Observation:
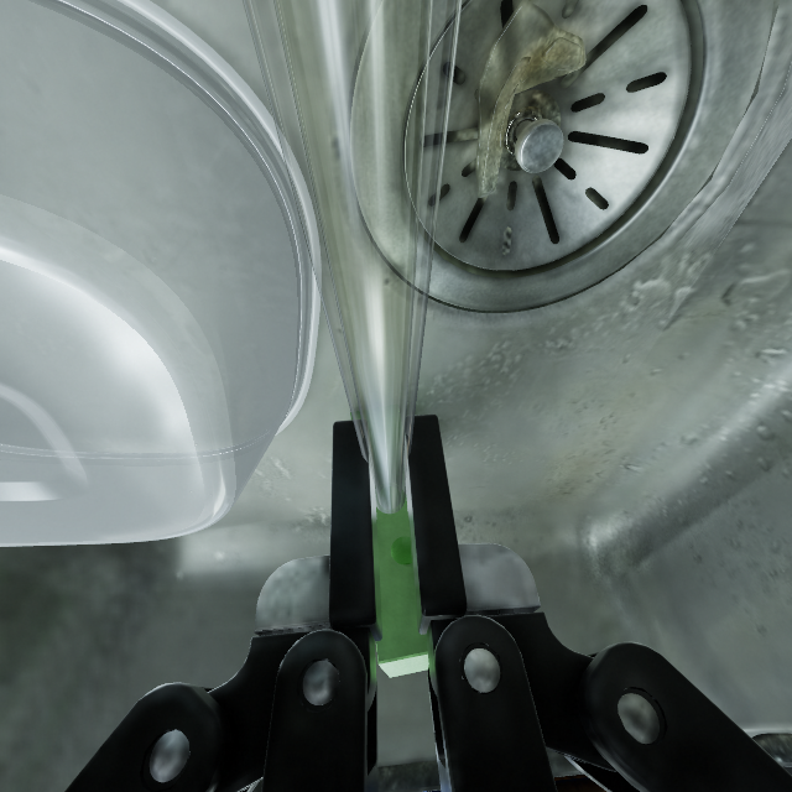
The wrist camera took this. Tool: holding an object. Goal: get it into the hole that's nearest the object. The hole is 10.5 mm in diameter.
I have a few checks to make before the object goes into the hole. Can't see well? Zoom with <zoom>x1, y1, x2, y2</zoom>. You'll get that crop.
<zoom>290, 370, 510, 590</zoom>
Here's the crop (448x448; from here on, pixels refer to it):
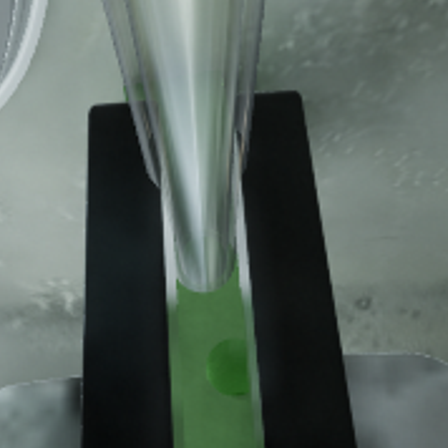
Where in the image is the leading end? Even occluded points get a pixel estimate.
(203, 260)
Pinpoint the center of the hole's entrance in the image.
(234, 366)
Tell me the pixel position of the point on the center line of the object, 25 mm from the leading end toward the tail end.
(200, 221)
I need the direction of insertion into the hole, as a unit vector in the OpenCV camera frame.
[0.07, 0.65, 0.76]
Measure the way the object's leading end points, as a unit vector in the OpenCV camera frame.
[0.00, 0.43, 0.90]
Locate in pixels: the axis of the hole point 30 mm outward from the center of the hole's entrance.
(223, 299)
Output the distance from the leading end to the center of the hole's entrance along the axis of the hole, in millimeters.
34.0
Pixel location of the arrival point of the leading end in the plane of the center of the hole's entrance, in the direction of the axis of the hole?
(219, 341)
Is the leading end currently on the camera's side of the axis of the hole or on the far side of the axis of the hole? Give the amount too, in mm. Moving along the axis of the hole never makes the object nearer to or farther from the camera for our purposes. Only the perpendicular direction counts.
5.1 mm to the far side
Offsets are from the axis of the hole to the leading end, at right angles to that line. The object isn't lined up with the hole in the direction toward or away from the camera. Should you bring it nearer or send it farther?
Nearer
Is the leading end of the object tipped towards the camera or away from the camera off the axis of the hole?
Away
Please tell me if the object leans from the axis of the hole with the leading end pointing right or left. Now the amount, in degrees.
2° left
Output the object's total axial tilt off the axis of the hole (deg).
15
